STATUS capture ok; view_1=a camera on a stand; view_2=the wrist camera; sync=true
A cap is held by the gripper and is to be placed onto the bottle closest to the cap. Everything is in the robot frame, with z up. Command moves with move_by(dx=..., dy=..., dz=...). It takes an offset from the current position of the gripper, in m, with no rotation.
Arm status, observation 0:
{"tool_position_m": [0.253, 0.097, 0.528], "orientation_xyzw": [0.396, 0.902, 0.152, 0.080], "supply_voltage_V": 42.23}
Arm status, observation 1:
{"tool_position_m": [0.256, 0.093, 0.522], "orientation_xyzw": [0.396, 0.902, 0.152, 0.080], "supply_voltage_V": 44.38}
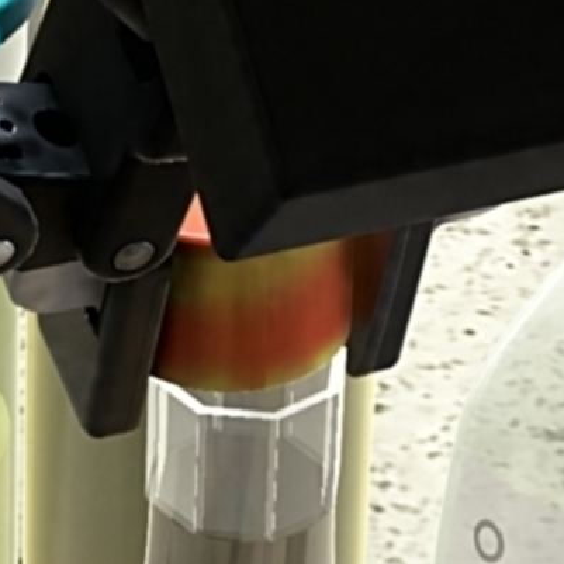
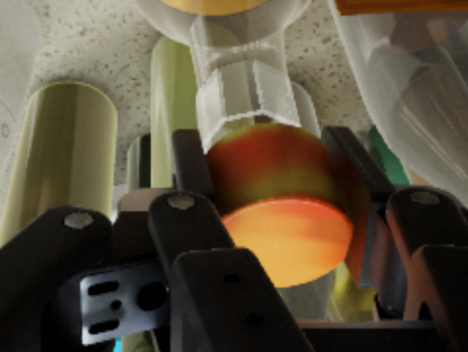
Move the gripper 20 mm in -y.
move_by(dx=0.000, dy=-0.020, dz=0.000)
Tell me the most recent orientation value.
[0.396, 0.902, 0.152, 0.080]
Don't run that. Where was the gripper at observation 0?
[0.253, 0.097, 0.528]
